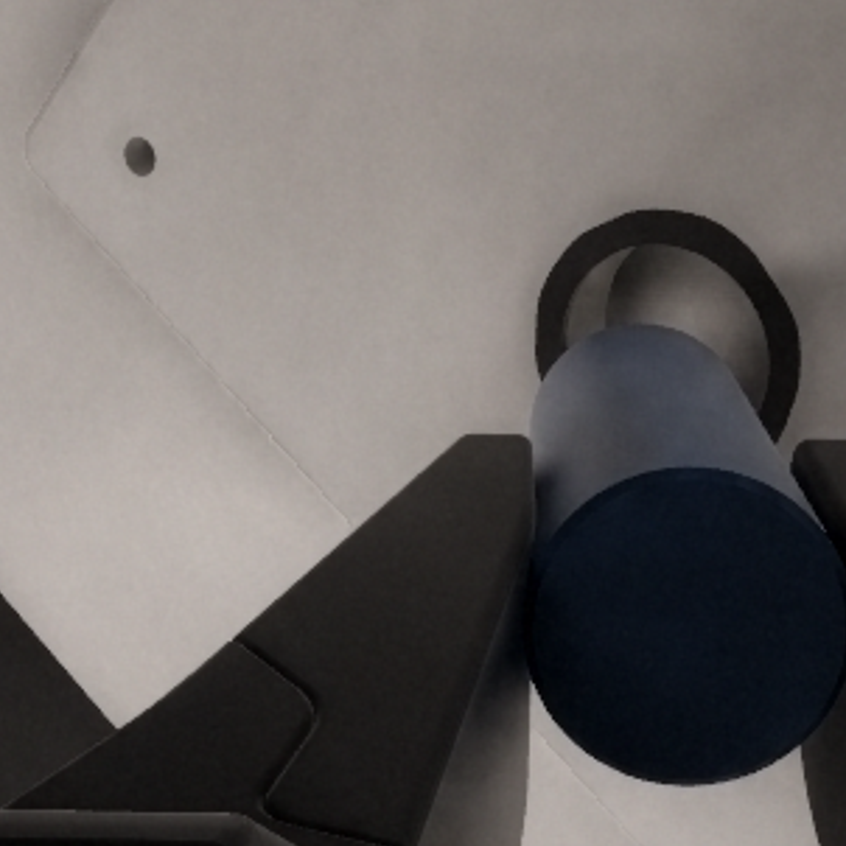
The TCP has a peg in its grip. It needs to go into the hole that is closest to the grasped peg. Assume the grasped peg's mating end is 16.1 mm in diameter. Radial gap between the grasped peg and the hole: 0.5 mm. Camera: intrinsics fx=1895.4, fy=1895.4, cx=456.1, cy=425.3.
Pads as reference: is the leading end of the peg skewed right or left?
right
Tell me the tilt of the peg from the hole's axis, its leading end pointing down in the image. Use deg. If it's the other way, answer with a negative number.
8
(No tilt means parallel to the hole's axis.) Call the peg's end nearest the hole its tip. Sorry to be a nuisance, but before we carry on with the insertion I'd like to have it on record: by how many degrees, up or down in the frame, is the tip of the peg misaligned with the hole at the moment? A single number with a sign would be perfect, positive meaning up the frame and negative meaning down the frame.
-8°
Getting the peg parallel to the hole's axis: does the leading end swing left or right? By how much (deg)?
26 degrees right
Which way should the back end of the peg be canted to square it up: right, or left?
It should be canted left.
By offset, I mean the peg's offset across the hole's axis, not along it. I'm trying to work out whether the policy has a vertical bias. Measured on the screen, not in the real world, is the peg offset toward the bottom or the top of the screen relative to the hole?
Bottom
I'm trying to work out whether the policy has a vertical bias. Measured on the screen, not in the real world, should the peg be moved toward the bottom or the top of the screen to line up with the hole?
Top
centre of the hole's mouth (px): [662, 355]
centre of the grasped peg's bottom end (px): [638, 430]
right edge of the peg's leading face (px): [747, 439]
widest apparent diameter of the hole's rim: 225 px
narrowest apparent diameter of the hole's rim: 200 px
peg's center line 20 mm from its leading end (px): [653, 489]
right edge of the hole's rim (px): [770, 371]
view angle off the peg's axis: 11 degrees
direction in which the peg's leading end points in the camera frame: [0.05, -0.19, 0.98]
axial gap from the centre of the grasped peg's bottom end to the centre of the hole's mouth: 6.4 mm
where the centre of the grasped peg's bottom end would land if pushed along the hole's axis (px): [673, 406]
